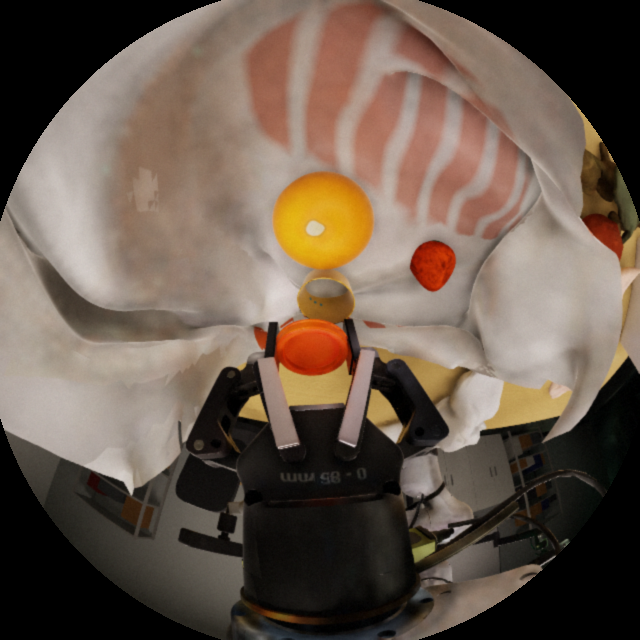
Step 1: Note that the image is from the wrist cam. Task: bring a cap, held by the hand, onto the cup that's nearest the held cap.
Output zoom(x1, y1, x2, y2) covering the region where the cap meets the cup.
zoom(230, 260, 370, 400)
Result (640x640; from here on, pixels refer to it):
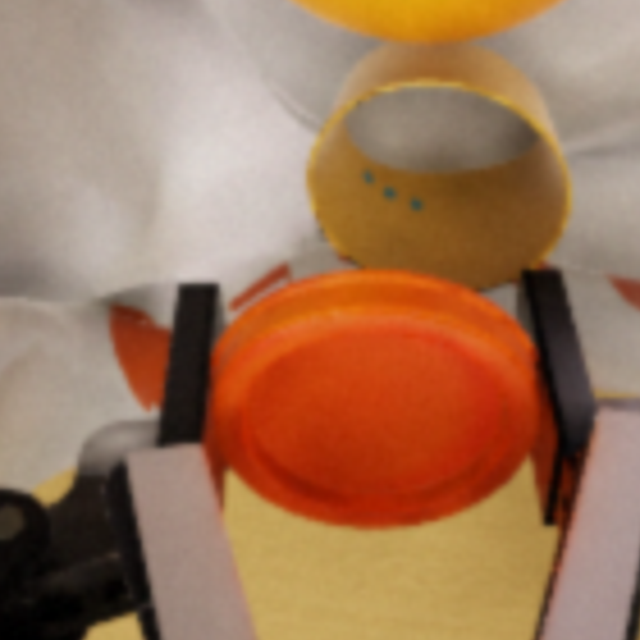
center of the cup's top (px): x=439, y=195
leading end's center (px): x=375, y=394
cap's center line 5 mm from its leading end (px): x=376, y=417
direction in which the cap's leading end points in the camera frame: [-0.04, -0.62, 0.79]
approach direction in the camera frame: [0.08, -0.63, 0.77]
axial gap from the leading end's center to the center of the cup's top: 33.8 mm
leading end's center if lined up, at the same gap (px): x=425, y=326
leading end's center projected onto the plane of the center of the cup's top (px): x=395, y=261

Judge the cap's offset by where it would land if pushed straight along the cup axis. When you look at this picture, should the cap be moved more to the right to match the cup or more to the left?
right

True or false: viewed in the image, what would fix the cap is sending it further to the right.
True

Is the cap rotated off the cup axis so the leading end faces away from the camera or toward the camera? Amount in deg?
2° away

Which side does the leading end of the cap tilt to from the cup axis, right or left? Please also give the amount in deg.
7° left

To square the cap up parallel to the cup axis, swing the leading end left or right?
right

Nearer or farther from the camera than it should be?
farther

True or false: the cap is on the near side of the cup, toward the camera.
False
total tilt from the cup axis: 7°
